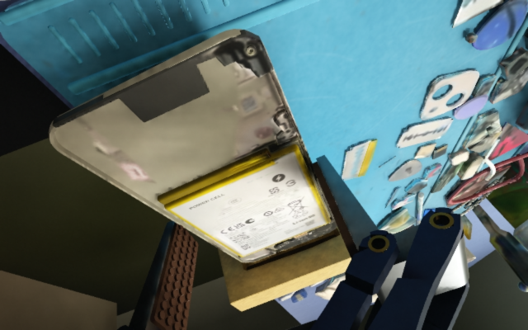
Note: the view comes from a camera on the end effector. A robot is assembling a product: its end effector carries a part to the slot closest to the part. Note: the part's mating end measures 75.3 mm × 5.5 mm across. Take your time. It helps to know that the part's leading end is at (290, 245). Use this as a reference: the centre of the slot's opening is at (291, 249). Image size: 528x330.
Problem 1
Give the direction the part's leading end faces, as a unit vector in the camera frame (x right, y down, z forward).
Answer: [0.33, 0.51, 0.80]

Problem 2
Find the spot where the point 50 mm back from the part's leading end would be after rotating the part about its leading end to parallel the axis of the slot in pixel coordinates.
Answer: (283, 217)

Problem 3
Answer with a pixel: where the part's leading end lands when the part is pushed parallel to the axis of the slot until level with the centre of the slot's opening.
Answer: (291, 249)

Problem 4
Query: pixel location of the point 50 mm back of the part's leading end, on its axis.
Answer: (269, 221)

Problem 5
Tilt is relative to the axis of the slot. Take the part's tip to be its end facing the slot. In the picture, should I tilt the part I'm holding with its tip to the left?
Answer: Yes

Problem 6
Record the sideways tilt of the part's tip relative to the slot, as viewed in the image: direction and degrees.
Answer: Right, 10°

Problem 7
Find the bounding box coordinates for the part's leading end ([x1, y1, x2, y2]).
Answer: [250, 228, 332, 262]

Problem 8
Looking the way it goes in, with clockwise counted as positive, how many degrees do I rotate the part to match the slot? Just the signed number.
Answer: -3

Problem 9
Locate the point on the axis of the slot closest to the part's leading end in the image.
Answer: (290, 245)
